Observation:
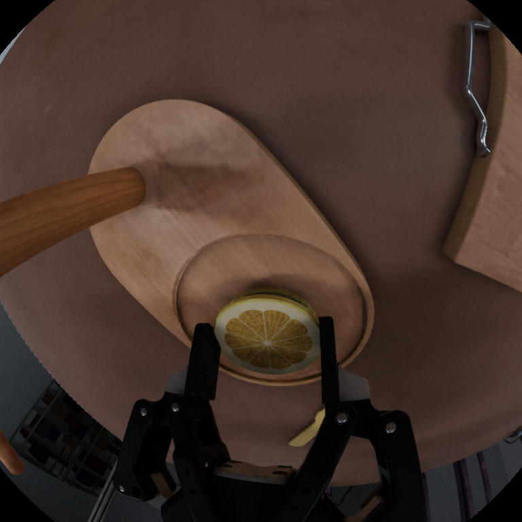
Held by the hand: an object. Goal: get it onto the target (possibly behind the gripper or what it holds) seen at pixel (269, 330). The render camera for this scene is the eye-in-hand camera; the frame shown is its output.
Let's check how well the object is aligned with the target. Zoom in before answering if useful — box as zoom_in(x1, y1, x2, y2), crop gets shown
zoom_in(210, 210, 380, 380)
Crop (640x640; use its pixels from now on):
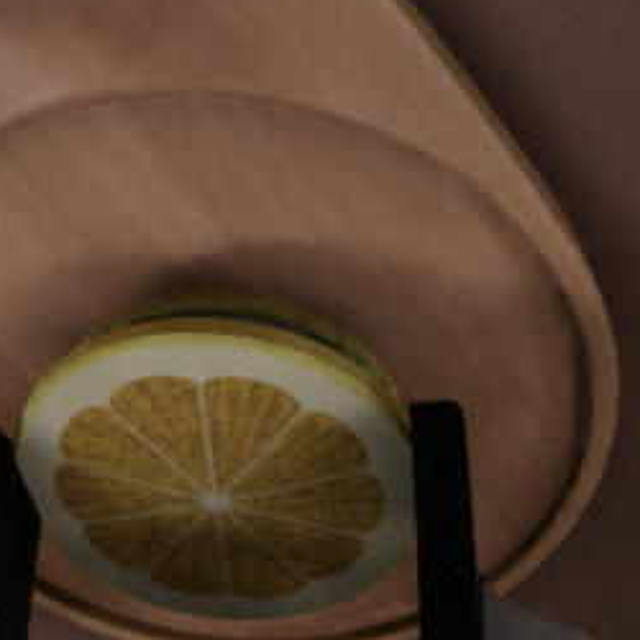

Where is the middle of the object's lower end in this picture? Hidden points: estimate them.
[219, 481]

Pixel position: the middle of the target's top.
[225, 454]

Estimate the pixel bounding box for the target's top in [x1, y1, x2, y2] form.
[52, 306, 407, 566]

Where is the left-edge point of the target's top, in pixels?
[49, 417]

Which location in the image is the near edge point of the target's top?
[253, 308]

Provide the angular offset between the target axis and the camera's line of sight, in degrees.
45°

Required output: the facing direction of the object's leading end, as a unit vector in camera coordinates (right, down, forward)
[0.16, -0.46, 0.88]

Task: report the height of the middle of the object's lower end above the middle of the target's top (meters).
0.0146 m

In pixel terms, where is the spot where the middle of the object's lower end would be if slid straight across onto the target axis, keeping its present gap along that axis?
[212, 520]

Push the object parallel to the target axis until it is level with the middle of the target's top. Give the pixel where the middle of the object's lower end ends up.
[232, 414]

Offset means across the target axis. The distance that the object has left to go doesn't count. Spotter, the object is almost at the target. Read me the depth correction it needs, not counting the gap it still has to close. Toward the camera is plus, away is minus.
-8.9 mm

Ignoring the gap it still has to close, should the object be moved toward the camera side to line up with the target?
No
